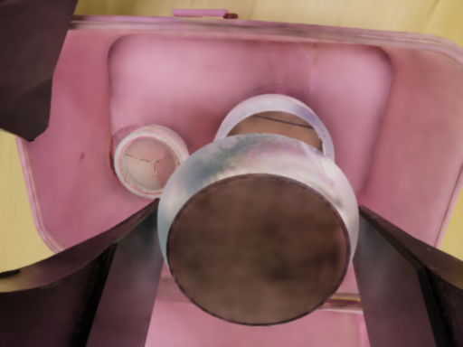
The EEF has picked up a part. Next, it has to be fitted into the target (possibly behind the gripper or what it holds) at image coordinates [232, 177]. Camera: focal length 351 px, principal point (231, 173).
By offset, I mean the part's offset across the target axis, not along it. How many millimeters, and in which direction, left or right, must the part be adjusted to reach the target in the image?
11.1 mm, left
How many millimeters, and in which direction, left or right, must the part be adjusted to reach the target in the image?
11.1 mm, left
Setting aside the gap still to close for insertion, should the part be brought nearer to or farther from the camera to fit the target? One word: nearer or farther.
nearer
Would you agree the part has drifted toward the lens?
No
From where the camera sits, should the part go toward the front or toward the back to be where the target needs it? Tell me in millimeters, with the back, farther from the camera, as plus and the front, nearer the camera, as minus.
-10.9 mm
